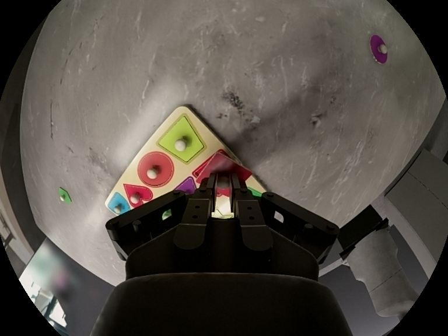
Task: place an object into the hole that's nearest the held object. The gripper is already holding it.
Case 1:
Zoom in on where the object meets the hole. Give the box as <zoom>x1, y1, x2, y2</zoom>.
<zoom>140, 90, 270, 220</zoom>
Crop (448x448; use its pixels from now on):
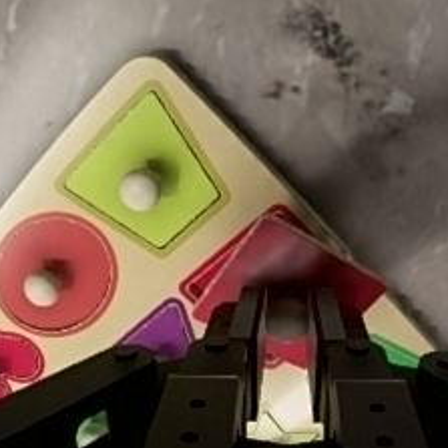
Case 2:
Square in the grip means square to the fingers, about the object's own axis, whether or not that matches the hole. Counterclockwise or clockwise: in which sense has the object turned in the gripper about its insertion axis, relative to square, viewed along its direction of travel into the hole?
Clockwise
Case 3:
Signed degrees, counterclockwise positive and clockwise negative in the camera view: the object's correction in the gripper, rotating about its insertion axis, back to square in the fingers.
32.4°
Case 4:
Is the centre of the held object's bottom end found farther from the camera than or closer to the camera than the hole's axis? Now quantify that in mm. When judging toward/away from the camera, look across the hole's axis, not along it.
Closer, 14 mm
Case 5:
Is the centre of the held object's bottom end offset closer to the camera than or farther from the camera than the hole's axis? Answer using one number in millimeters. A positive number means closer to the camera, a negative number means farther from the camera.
+14
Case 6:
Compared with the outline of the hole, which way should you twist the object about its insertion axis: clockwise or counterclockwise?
Twist it clockwise.
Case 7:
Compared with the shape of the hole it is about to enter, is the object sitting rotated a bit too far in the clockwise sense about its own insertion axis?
No
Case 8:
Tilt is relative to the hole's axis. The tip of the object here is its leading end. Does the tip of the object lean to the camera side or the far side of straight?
It leans to the camera side, by 8.9°.
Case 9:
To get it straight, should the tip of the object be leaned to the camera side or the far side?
Lean it 8.9° to the far side.
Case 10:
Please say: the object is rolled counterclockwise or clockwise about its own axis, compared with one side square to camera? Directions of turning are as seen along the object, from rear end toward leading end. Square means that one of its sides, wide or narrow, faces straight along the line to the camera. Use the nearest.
Clockwise
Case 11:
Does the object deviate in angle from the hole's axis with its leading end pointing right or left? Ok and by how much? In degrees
Left, 0.5°
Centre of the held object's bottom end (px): [287, 295]
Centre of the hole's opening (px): [274, 293]
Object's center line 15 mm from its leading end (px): [287, 331]
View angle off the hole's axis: 31.3°
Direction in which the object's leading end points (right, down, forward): [0.01, -0.61, 0.79]
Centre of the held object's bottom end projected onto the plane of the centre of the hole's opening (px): [288, 258]
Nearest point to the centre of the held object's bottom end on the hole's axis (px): [271, 333]
